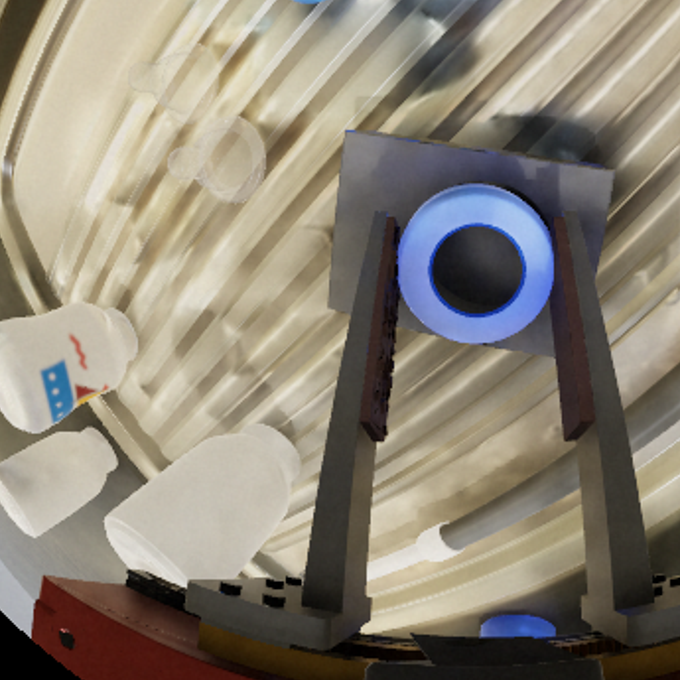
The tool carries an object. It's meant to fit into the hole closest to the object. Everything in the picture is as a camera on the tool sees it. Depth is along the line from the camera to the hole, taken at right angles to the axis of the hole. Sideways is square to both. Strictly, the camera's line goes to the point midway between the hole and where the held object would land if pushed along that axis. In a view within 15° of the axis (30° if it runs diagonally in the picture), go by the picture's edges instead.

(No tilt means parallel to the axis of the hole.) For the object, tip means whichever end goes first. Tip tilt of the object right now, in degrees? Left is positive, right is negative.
+6°
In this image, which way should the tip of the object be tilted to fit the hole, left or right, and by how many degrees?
Right, 6 degrees
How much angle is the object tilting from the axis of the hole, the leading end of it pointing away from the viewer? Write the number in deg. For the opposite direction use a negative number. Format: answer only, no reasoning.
10
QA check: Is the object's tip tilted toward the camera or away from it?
The tip is tilted 10° away from the camera.
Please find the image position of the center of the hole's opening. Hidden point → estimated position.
(482, 252)
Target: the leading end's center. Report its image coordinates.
(474, 257)
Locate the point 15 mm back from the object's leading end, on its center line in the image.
(476, 267)
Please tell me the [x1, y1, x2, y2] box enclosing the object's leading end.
[400, 183, 548, 328]
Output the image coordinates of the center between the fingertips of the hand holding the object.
(475, 238)
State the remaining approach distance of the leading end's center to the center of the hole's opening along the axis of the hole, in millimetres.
7.3 mm
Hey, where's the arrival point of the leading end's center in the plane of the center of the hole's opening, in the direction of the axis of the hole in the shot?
(478, 251)
